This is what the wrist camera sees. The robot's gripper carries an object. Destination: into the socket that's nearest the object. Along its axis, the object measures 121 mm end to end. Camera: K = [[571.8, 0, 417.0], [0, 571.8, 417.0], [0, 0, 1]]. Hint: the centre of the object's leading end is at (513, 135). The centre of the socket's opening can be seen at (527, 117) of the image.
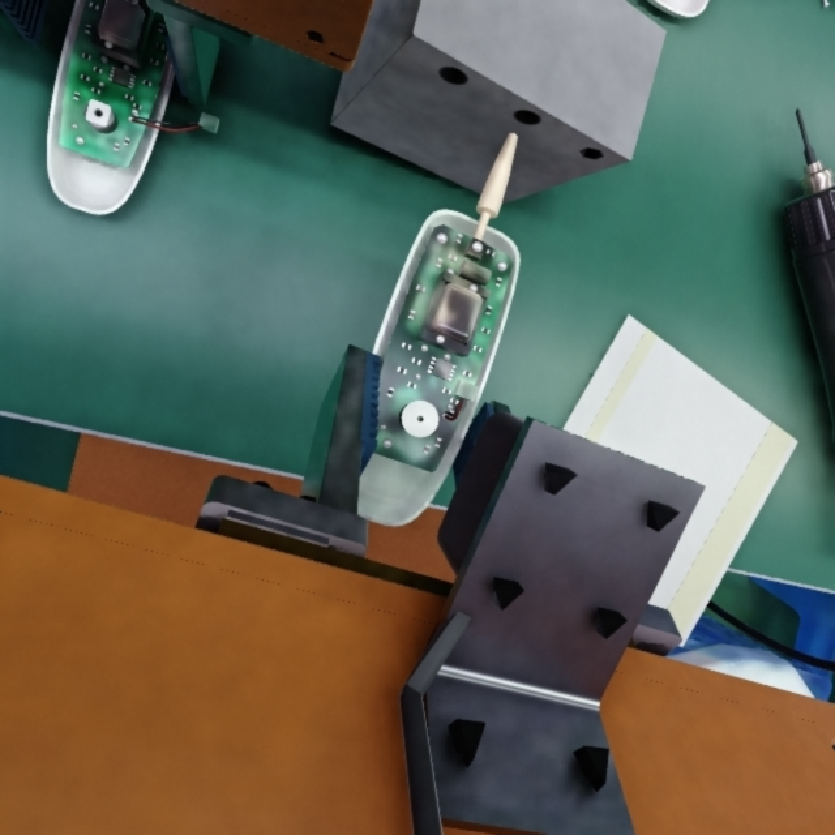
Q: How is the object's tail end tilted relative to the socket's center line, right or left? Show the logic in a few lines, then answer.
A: Leading end at (513, 135)
50 mm back along its center line: (458, 293)
If it were straight, that would be at (469, 300)
The difference has a component of 12.5 px left
At about 3.38 px/mm, that's 12.5 / 3.38 = 3.7 mm
Its tail end leans asin(3.7 / 50) = 4° that way, so its leading end points right
=> Left

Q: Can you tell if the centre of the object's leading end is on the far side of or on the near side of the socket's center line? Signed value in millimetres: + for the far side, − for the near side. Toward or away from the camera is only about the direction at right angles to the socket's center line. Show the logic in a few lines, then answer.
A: Leading end at (513, 135), socket at (527, 117)
Gap along the axis ≈ 9.1 mm
Pushed straight in, it lands at (521, 105)
Its miss has a component of 10.2 px to the near side
Scale that way ≈ 1.75 px/mm
Offset = 10.2 / 1.75 = 5.8 mm
=> -5.8

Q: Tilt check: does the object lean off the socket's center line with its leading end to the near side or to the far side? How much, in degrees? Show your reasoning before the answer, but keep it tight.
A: Leading end at (513, 135)
50 mm back along its center line: (458, 293)
If it were straight, that would be at (469, 300)
The difference has a component of 2.7 px to the near side
At about 0.63 px/mm, that's 2.7 / 0.63 = 4.3 mm
Its tail end leans asin(4.3 / 50) = 5° that way, so its leading end points to the far side
=> Far side, 5°

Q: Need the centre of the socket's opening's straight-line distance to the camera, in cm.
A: 20.0 cm

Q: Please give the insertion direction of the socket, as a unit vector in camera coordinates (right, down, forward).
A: [0.25, -0.97, -0.04]

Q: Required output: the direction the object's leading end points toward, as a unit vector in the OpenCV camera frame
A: [0.33, -0.94, 0.04]
